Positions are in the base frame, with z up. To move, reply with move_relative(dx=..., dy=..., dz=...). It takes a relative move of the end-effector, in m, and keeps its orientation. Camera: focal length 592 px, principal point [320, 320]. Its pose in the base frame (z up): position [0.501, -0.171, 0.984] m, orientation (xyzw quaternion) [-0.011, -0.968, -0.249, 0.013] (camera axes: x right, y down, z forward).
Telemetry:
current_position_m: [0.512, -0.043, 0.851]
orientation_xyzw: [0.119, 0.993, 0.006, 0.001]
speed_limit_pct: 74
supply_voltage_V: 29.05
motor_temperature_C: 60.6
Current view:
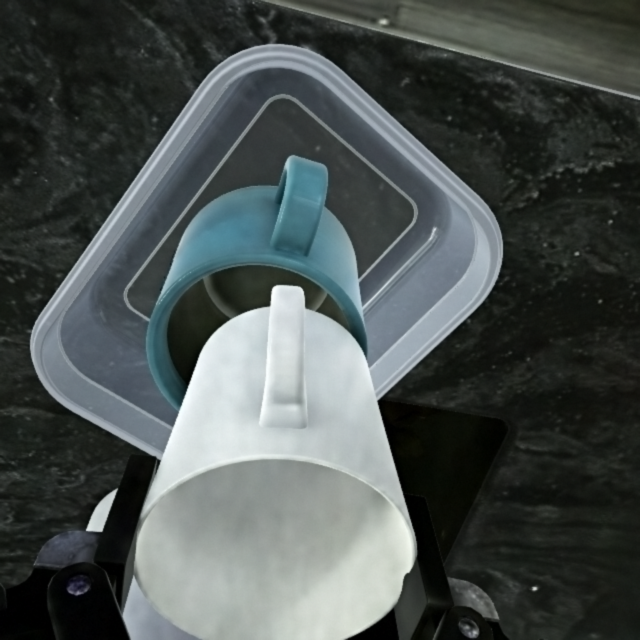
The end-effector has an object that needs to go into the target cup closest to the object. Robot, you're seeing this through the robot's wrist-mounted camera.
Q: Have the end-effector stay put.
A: move_relative(dx=0.000, dy=0.000, dz=0.000)
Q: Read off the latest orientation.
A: [0.119, 0.993, 0.006, 0.001]
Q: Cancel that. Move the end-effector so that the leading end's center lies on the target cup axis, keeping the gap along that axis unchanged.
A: move_relative(dx=0.009, dy=-0.011, dz=0.000)
